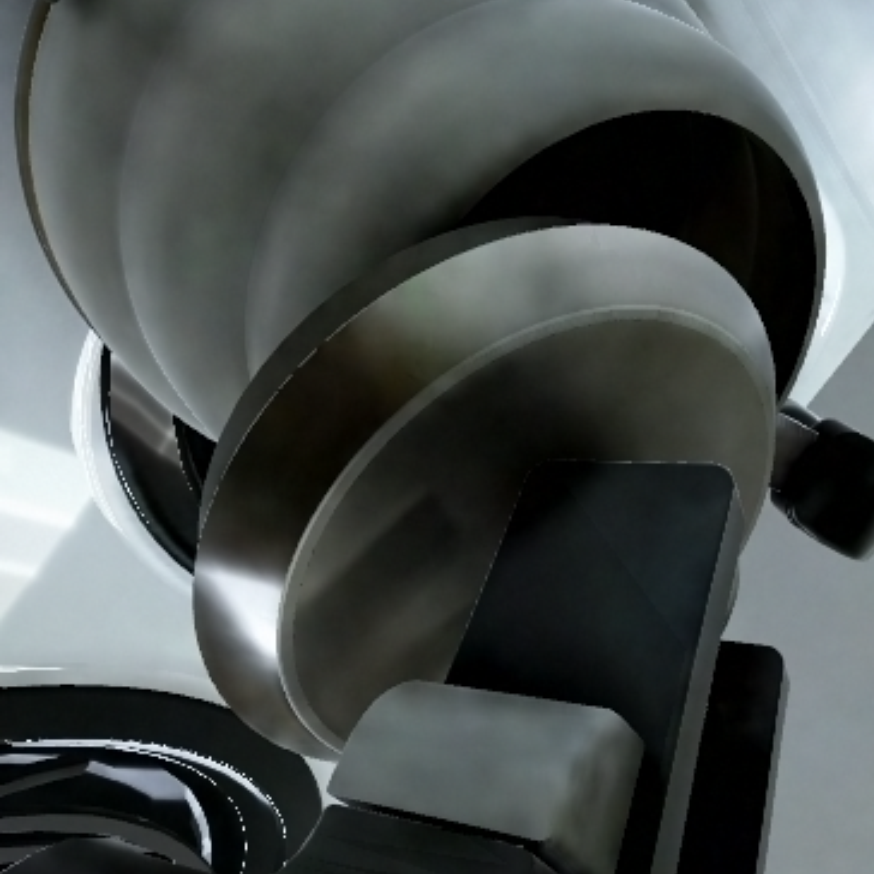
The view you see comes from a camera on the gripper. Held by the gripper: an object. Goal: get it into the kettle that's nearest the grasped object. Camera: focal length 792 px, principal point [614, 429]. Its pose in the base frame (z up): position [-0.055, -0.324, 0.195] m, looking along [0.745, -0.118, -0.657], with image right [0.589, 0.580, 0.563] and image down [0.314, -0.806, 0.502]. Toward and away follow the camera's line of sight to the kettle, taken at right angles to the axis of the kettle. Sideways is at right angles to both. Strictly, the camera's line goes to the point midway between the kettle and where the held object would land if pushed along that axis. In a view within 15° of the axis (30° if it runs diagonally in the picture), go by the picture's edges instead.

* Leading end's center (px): [503, 486]
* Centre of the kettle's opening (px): [625, 375]
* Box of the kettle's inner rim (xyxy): [377, 110, 811, 580]
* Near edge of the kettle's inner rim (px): [475, 196]
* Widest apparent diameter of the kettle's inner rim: 528 px
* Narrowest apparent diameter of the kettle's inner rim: 364 px
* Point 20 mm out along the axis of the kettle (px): [708, 441]
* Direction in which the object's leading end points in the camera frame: [-0.55, -0.50, 0.66]
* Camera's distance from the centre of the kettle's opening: 12.3 cm
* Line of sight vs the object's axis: 46°
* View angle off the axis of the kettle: 47°
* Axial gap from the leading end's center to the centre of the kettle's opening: 6 mm
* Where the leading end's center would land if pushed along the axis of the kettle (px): [486, 466]
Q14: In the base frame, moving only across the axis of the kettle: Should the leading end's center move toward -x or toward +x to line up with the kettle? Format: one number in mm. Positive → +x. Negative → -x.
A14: 13
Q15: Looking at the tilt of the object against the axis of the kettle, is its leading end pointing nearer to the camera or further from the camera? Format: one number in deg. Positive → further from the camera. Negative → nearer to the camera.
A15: 1
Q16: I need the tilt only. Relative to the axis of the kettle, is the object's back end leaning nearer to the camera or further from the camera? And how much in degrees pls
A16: Nearer, 1°
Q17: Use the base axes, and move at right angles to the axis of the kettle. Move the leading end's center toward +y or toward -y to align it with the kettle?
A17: +y
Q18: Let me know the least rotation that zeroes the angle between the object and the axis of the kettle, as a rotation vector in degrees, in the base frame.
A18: [0, 1, 0]
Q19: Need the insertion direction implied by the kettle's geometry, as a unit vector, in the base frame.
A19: [0.00, 0.00, -1.00]
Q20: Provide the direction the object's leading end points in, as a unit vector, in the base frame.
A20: [0.01, 0.00, -1.00]
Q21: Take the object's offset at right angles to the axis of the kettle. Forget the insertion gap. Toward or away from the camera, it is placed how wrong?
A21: Too much toward the camera
